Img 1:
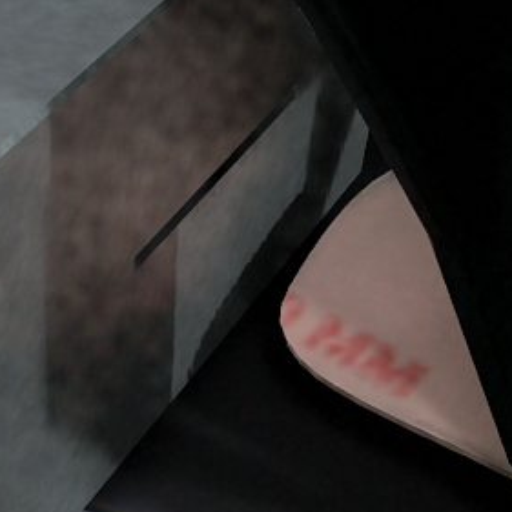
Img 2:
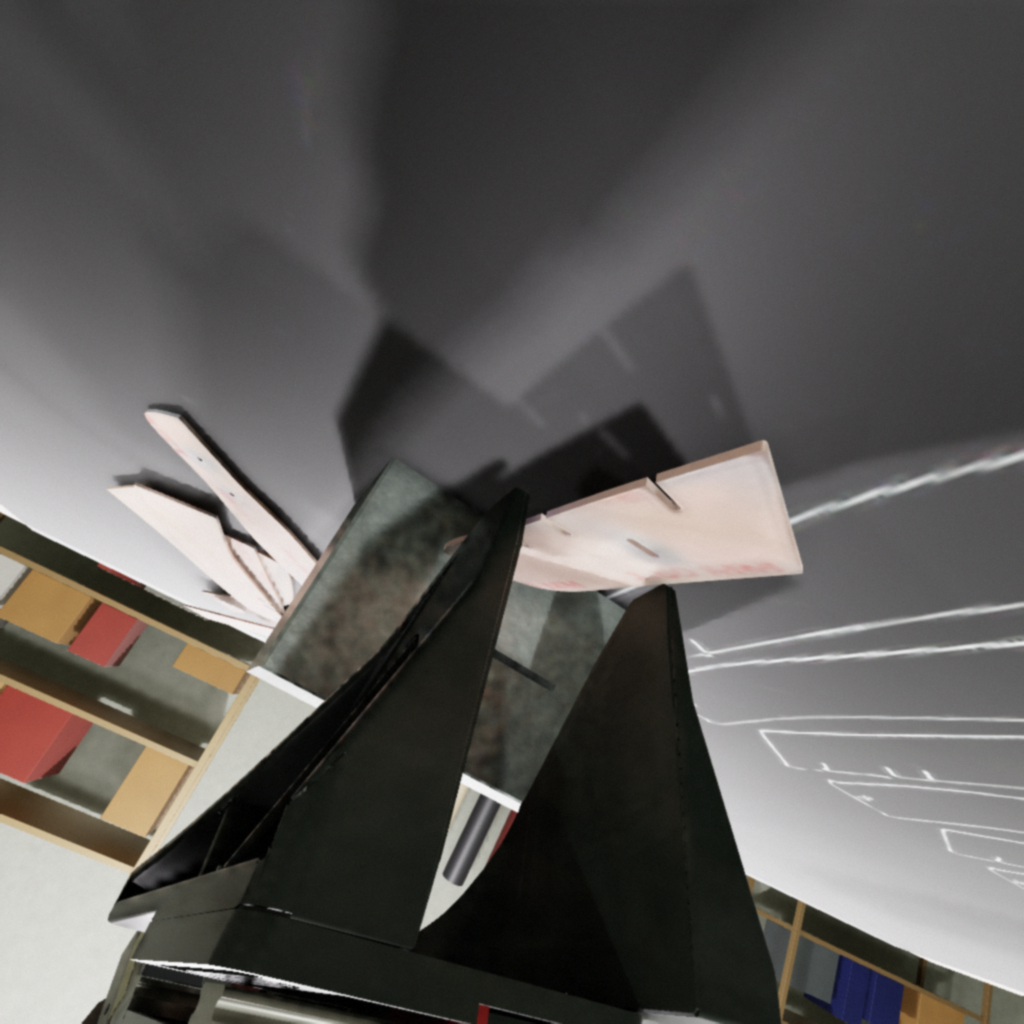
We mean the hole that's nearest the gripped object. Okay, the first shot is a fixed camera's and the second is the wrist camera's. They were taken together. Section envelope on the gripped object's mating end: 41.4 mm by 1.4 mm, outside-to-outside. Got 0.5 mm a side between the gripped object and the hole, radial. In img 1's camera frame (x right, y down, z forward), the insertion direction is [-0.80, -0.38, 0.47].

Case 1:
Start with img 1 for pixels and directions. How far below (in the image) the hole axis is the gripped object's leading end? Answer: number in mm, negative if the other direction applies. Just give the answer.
+4.8
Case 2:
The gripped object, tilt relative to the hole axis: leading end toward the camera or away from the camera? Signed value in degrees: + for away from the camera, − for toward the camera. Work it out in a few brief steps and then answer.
If it were straight, the gripped object would be seen about 75° from end-on
It's seen about 72° from end-on
Its back end leans 75 - 72 = 3° toward the camera, so its leading end points away from the camera
Final answer: +3
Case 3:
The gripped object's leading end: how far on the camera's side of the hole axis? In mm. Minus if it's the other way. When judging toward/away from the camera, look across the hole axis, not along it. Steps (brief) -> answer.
Img 1: leading end at (316,247), hole at (220,172)
Img 2: leading end at (496,572), hole at (497,655)
Let g be the gap along the axis, d the offset away from img 1's camera, and s the offset downward in img 1
s ≈ 4.8 mm
In img 1 it looks 15.9 mm out along the axis: 0.94 g + 0.33 d = 15.9
In img 2 it looks -23.0 mm across the axis (down is positive): -0.96 d - 0.27 s = -23.0
Solving: g = 9.0 mm, d = 22.6 mm
Final answer: -22.6
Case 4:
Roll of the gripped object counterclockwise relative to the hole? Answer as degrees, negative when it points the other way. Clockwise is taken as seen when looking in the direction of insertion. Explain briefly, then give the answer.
Across its leading end, its midline runs from (270,313) to (359,184)
Matched to the hole, that would run from (270,298) to (358,199)
So it's rolled about 14° counterclockwise
Final answer: +14
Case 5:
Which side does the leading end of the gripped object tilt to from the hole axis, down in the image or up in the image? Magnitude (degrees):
Down, 1°
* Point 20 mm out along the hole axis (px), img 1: (371,226)
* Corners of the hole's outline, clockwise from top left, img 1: (297,83), (294,98), (133,273), (134,257)
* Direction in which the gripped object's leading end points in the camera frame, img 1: [-0.77, -0.36, 0.53]
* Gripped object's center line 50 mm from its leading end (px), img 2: (594,549)
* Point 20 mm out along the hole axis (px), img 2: (528,651)
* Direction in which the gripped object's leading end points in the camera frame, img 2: [-0.44, 0.19, 0.88]
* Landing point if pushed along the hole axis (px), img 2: (484,577)
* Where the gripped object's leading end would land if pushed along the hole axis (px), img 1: (257,225)
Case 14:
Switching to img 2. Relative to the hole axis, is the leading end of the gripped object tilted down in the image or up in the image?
Up
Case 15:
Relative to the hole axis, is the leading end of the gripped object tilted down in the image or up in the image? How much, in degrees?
Up, 4°
